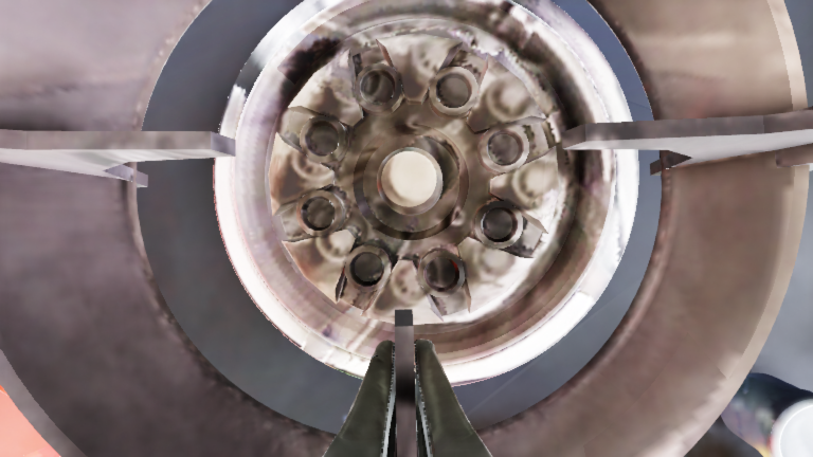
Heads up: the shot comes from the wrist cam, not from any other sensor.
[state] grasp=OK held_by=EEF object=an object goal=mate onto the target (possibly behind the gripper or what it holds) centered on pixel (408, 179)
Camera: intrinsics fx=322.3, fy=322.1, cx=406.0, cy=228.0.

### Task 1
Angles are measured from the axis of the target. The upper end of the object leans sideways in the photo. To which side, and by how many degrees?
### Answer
Right, 4°
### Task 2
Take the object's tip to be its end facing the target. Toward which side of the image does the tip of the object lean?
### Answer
Left
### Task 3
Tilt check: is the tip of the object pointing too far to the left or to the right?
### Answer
left
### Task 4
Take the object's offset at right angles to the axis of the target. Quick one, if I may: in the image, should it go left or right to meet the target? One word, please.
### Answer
right
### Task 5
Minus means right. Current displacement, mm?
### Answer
2.2 mm
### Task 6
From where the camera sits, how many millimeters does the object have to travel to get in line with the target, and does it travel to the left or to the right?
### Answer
2.2 mm, to the right
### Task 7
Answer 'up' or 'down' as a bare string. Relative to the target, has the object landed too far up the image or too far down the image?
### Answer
down
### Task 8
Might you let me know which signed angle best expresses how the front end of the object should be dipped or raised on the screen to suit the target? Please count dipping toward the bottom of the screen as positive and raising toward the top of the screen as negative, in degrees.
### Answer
-5°
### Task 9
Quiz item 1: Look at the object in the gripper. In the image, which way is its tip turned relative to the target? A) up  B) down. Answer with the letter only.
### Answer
B
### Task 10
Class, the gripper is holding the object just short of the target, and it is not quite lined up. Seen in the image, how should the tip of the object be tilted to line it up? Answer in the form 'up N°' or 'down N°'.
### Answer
up 5°
